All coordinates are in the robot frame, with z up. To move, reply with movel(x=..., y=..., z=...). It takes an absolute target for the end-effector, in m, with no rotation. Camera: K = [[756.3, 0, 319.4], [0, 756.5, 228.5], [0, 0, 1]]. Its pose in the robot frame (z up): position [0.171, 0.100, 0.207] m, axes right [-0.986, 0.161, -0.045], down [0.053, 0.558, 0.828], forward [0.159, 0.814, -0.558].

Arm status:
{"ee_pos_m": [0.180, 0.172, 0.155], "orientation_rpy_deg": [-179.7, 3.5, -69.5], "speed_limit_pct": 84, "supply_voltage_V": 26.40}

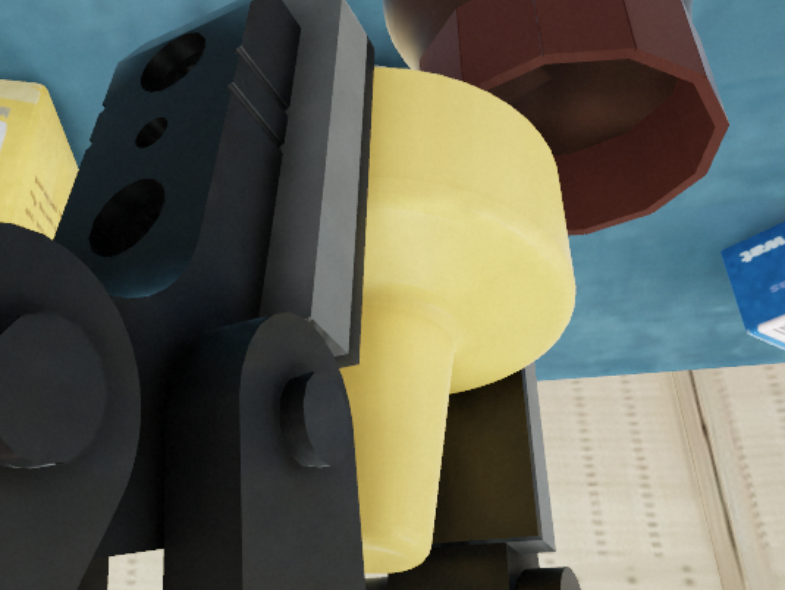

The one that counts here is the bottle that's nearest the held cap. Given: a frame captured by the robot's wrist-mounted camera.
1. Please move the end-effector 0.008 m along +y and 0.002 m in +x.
movel(x=0.182, y=0.180, z=0.155)
